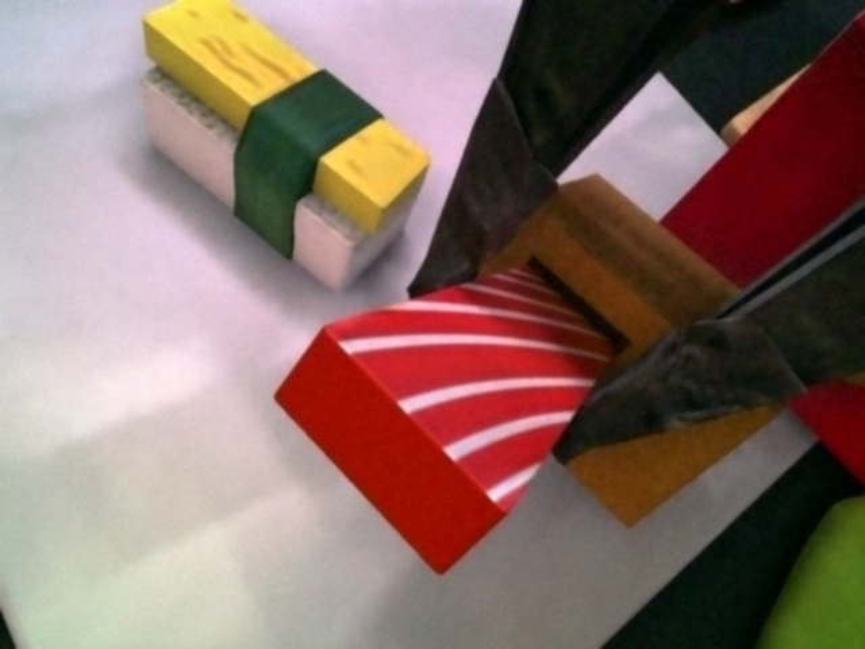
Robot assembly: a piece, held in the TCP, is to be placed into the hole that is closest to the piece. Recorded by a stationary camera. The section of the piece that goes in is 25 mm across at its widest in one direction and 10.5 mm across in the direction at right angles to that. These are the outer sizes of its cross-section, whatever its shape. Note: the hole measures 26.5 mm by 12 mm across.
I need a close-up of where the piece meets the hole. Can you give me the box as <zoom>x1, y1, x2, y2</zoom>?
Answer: <zoom>220, 139, 730, 649</zoom>
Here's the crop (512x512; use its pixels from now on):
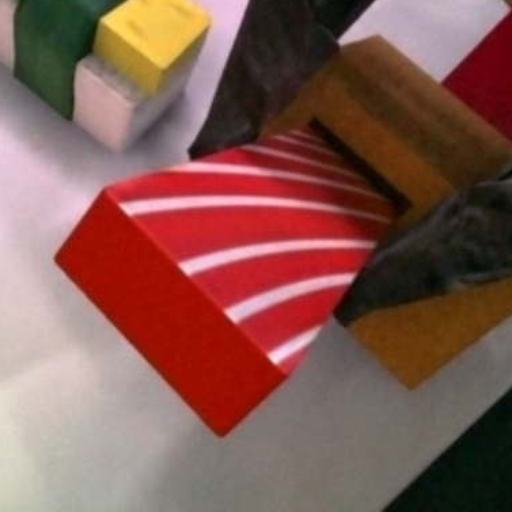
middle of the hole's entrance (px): (345, 179)
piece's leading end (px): (336, 184)
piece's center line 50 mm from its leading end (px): (252, 245)
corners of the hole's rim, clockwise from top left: (314, 116), (413, 203), (376, 242), (283, 157)
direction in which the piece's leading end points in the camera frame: [0.40, -0.16, 0.90]
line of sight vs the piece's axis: 16°
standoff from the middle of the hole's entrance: 2.7 mm
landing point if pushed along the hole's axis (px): (341, 180)
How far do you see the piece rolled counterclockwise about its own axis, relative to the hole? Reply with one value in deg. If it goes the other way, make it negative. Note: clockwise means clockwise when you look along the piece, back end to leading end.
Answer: -1
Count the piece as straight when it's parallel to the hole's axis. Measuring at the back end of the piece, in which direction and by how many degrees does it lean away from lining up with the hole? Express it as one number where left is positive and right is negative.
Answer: -9°
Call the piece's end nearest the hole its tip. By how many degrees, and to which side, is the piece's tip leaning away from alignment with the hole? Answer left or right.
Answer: 9 degrees, left
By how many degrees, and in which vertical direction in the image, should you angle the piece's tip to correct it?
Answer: 10° up
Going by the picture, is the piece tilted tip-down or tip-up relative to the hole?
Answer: tip-down
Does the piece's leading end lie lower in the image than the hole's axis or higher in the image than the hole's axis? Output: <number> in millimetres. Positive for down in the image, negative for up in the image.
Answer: 0.5
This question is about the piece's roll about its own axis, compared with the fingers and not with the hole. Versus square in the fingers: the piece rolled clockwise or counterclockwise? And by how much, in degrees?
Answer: counterclockwise, 4°
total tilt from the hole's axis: 13°
